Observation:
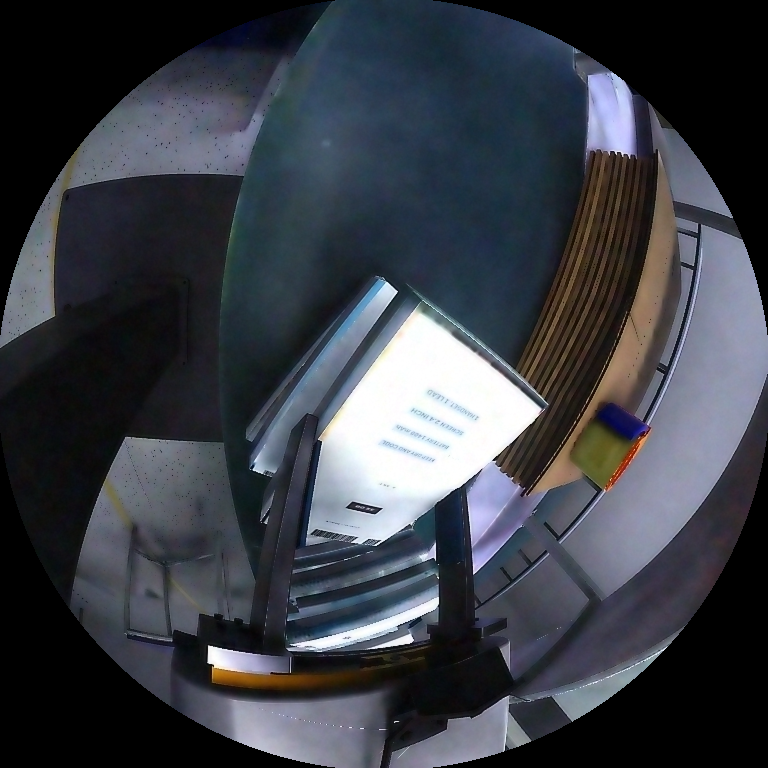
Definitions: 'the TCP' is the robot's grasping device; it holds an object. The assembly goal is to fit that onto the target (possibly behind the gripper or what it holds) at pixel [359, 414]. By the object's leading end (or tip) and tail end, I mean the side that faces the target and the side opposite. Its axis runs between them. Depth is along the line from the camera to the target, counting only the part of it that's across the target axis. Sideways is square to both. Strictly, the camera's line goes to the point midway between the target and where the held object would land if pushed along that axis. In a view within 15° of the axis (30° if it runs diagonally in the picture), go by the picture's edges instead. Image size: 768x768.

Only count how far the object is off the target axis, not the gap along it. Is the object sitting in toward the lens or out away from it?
in

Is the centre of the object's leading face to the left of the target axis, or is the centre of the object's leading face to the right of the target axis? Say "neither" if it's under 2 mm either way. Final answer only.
right

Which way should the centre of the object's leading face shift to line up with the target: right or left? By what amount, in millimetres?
left, 2.8 mm

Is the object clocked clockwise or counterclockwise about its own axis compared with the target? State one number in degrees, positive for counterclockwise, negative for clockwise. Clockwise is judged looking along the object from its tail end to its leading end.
8

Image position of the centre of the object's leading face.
[382, 445]

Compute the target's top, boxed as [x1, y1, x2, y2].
[248, 280, 465, 498]

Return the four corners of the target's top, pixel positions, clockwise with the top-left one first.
[386, 280], [465, 359], [343, 498], [248, 469]

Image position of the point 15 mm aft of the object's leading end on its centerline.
[386, 466]

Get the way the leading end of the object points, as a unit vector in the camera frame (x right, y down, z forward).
[-0.15, -0.56, 0.82]

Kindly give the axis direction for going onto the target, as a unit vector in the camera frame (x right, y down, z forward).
[-0.38, -0.46, 0.80]

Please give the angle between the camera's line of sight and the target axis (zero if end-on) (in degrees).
39 degrees

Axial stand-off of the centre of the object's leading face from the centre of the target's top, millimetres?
38.8 mm

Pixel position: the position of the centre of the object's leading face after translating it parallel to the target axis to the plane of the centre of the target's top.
[360, 408]
